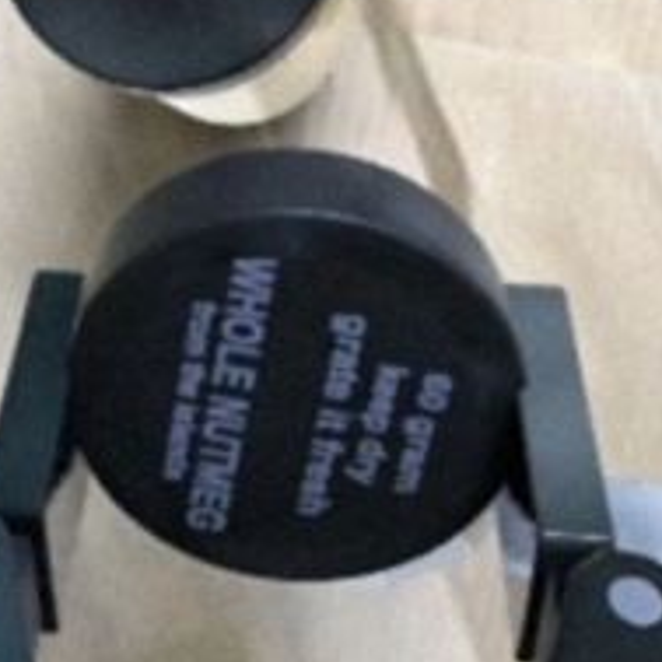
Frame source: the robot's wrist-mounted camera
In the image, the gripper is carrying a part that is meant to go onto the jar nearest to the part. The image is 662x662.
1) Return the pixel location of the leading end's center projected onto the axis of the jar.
[355, 433]
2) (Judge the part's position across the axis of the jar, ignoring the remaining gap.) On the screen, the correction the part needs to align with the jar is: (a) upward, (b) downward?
(b) downward
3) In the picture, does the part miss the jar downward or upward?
It misses upward in the picture.
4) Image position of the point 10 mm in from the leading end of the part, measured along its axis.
[291, 391]
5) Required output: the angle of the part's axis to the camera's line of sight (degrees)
35.2°
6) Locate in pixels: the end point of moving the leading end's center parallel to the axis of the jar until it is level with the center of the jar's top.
[300, 326]
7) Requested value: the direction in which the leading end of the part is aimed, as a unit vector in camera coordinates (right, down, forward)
[0.11, -0.45, 0.89]
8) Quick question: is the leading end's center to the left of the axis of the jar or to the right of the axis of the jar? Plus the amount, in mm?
Left, 7.2 mm
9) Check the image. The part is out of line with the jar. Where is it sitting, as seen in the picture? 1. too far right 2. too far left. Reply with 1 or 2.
2
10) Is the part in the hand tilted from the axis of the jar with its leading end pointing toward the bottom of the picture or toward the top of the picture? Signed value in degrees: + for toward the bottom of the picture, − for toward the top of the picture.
-30.6
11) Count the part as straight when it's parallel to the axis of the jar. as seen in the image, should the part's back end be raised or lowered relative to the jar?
it should be raised.
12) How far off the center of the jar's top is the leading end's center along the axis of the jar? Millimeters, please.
Hard to tell when looking along the axis: about 15 to 35 mm. A side view would settle it.
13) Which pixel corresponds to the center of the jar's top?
[358, 412]
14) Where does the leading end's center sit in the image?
[291, 338]
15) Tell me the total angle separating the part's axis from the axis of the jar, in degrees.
30.7°
